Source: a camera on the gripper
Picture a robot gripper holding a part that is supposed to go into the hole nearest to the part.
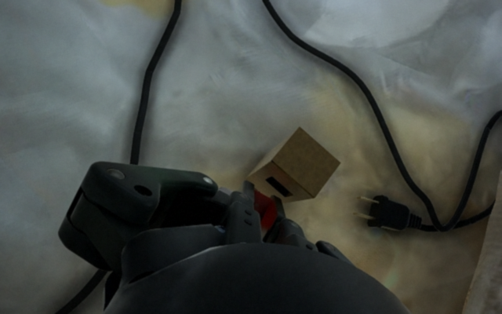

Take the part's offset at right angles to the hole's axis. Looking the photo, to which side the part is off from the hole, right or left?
Left
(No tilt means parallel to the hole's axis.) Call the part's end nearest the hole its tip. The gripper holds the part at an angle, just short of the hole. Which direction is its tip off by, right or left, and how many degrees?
Left, 12 degrees
